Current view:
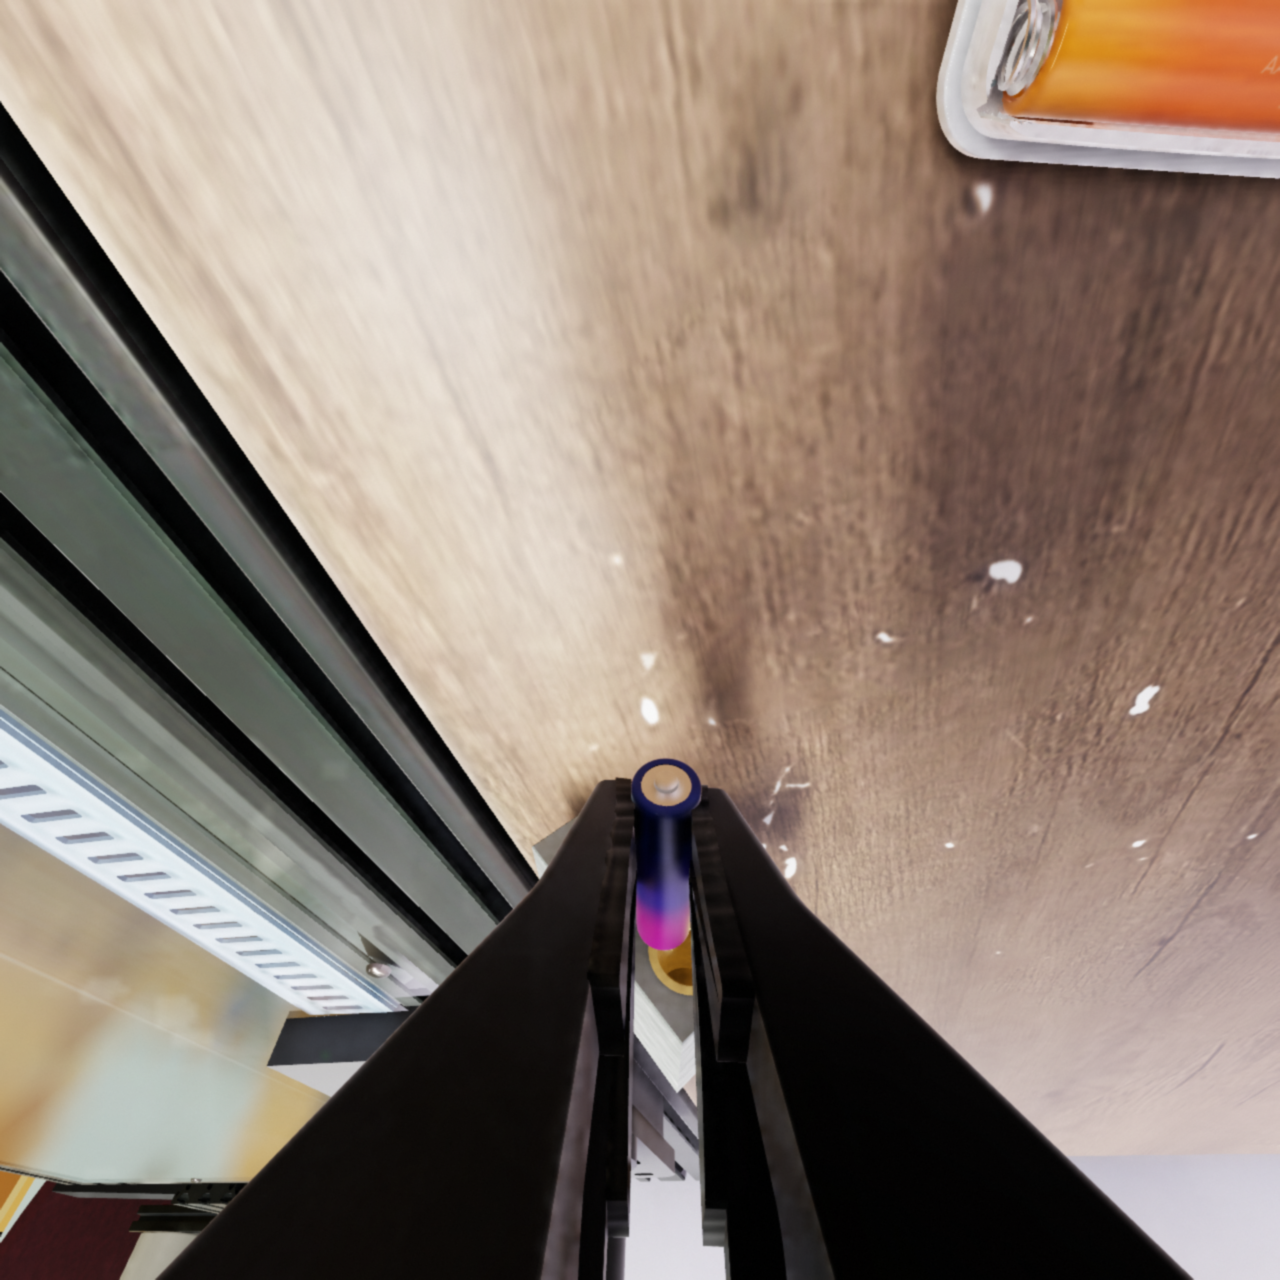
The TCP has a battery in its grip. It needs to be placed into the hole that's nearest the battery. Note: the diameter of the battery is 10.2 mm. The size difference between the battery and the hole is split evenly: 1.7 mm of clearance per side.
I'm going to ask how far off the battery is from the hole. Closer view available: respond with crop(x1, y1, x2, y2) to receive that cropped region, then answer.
crop(560, 810, 770, 1020)
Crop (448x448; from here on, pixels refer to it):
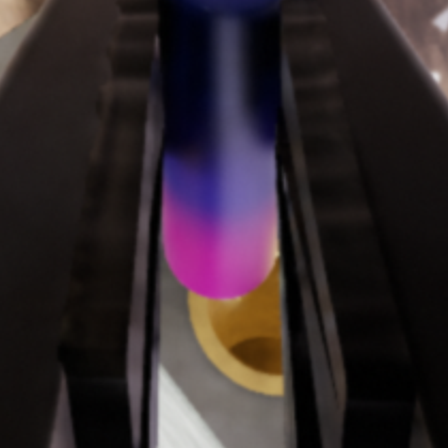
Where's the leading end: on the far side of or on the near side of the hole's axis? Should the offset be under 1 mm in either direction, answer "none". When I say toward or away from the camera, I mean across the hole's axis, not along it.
none
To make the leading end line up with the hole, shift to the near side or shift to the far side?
Far side
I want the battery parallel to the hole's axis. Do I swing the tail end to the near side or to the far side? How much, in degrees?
1 degree to the near side
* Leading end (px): (220, 244)
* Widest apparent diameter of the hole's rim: 151 px
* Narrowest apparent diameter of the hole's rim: 140 px
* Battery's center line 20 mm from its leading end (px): (222, 127)
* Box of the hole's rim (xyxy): [206, 227, 348, 375]
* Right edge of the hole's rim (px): (349, 306)
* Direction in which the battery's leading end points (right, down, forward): [0.02, 0.77, 0.64]
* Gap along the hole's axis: 11.5 mm
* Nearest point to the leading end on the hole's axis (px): (282, 243)
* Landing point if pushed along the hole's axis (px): (218, 299)
